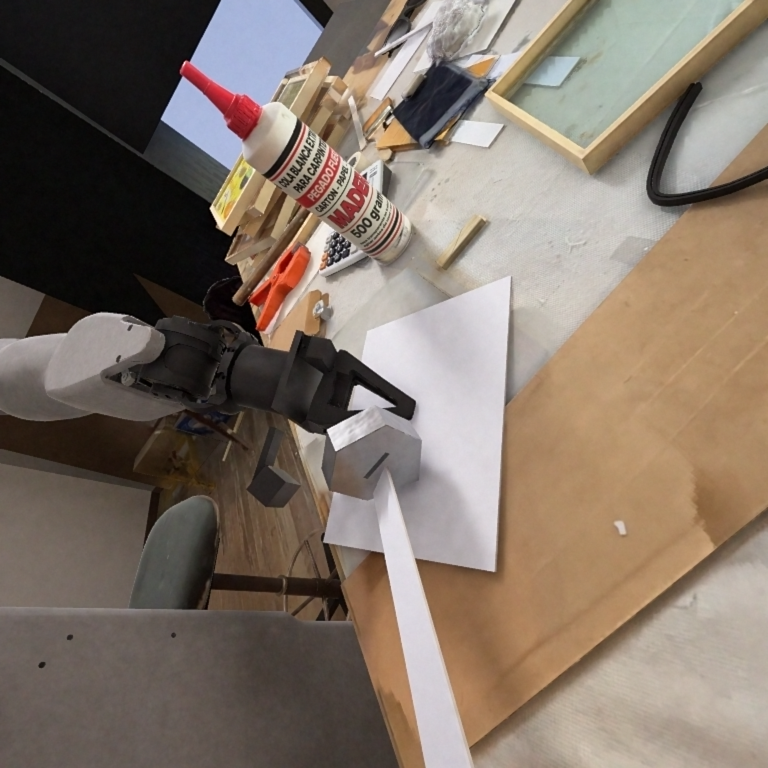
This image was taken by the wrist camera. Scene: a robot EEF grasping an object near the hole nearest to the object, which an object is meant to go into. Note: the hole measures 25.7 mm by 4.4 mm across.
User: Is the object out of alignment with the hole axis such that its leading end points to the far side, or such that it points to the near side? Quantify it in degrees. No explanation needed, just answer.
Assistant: 21 degrees to the far side
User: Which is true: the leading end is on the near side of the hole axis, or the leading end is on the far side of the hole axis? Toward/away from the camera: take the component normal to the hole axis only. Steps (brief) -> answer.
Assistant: Leading end at x=380, y=480, hole at x=376, y=465
Gap along the axis ≈ 6.1 mm
Pushed straight in, it lands at x=377, y=473
Its miss has a component of 7.7 px to the far side
Scale that way ≈ 0.89 px/mm
Offset = 7.7 / 0.89 = 8.7 mm
Final answer: Far side
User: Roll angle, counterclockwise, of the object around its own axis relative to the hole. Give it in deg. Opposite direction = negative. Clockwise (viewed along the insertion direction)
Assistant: 15
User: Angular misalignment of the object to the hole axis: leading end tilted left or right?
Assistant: Right
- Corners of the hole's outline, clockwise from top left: x=385, y=452, x=389, y=453, x=367, y=479, x=363, y=477
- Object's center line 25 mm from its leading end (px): x=385, y=500
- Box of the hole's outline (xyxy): [363, 452, 389, 479]
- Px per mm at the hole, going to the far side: 0.9
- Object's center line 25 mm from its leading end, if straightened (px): x=394, y=507
